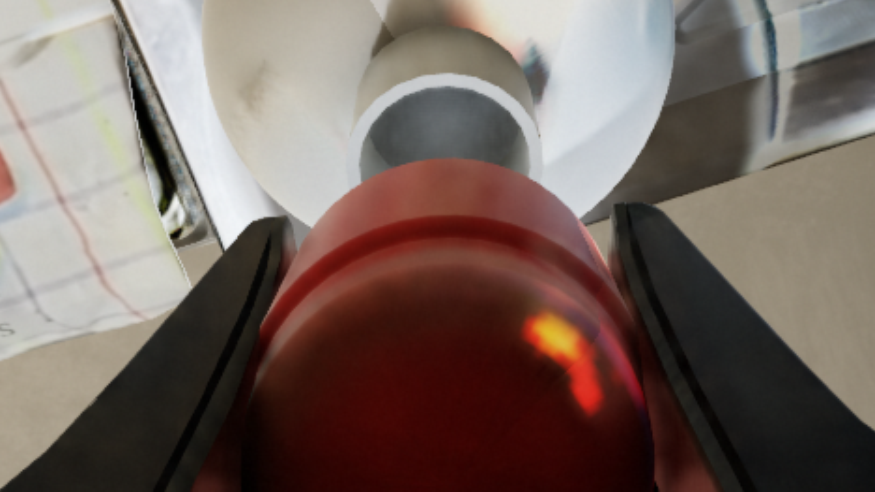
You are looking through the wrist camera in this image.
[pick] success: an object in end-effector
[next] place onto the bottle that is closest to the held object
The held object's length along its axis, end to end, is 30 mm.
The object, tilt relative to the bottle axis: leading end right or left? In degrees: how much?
0°
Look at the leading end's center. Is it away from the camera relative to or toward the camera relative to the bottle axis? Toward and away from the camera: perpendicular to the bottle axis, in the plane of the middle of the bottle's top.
Toward
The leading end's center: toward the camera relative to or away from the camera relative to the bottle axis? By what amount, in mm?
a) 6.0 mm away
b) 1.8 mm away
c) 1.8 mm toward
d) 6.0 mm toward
c
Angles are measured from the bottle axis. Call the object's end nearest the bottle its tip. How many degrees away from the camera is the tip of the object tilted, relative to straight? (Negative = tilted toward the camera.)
15°
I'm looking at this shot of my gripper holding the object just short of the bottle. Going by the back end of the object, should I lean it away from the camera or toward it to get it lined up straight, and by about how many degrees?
Away from the camera, 15°
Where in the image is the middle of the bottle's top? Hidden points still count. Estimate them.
(445, 165)
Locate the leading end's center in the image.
(449, 318)
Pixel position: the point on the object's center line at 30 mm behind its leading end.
(449, 486)
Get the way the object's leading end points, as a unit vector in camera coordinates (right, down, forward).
[-0.04, -0.01, 1.00]
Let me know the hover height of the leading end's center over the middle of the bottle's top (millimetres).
32.7 mm
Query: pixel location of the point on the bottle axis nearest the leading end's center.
(449, 336)
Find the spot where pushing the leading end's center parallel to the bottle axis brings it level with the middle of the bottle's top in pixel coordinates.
(444, 151)
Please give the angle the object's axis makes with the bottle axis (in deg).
15°
